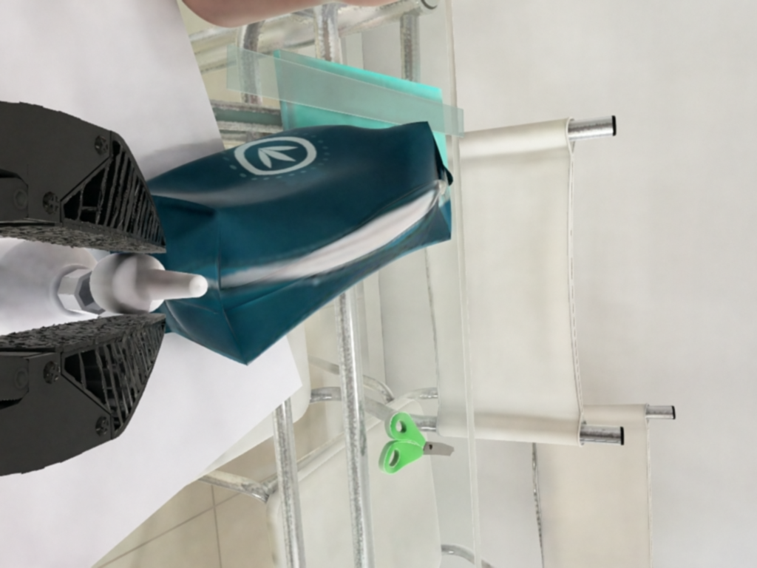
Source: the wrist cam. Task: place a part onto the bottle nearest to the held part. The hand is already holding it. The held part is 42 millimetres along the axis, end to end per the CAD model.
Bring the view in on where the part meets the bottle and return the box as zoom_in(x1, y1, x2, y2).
zoom_in(40, 170, 250, 380)
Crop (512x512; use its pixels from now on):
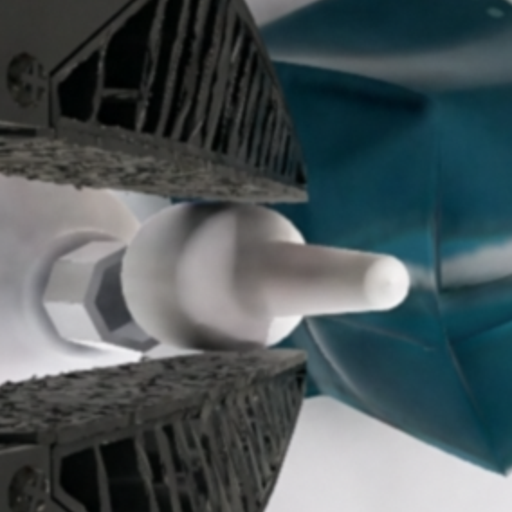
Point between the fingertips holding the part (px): [273, 275]

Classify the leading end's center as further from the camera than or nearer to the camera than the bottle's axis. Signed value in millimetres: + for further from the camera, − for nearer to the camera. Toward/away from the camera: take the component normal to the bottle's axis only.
3
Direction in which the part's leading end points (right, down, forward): [-0.80, -0.02, 0.60]

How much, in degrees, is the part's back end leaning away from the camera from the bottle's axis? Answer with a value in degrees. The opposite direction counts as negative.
0.7
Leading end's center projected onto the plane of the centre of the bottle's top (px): [160, 274]
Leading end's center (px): [190, 276]
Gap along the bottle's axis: 8 mm
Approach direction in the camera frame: [-0.80, -0.02, 0.61]
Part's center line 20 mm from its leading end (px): [278, 278]
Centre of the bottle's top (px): [138, 297]

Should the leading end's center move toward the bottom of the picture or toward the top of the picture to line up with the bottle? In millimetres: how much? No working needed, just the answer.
3 mm down

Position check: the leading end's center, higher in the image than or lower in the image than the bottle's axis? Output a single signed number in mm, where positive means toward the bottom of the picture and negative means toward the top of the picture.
-3
